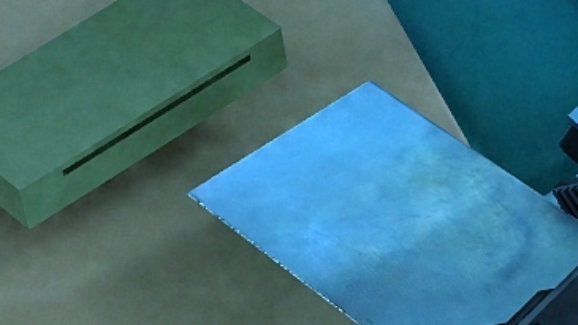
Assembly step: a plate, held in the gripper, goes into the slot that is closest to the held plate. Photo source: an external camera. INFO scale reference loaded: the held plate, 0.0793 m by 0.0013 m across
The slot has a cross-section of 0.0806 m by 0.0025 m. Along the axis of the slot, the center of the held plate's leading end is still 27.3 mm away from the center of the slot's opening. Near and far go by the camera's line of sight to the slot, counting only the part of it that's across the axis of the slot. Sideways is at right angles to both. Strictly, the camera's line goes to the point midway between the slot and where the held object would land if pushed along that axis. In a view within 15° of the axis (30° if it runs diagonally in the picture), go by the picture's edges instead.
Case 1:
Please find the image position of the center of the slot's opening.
(157, 114)
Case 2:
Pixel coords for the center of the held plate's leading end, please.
(280, 136)
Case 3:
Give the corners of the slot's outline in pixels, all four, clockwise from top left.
(62, 171), (249, 54), (250, 59), (63, 176)
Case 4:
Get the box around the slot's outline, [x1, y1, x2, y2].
[62, 54, 250, 176]
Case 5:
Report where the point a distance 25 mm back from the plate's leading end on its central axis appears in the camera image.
(326, 169)
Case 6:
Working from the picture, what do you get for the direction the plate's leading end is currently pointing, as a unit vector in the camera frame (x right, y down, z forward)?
[-0.58, -0.42, 0.70]
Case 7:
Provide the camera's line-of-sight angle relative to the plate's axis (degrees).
49.0
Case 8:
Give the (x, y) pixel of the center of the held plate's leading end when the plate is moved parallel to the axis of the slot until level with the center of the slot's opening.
(230, 101)
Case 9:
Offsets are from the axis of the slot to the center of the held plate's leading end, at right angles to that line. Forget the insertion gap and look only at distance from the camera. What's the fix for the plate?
Move it toward the camera.
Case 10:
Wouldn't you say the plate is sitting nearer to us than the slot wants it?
No
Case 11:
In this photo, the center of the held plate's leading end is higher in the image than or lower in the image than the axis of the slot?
Higher
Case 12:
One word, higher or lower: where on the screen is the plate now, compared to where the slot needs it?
higher
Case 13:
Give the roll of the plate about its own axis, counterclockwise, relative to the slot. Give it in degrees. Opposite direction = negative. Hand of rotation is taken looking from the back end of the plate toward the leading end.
-0.6
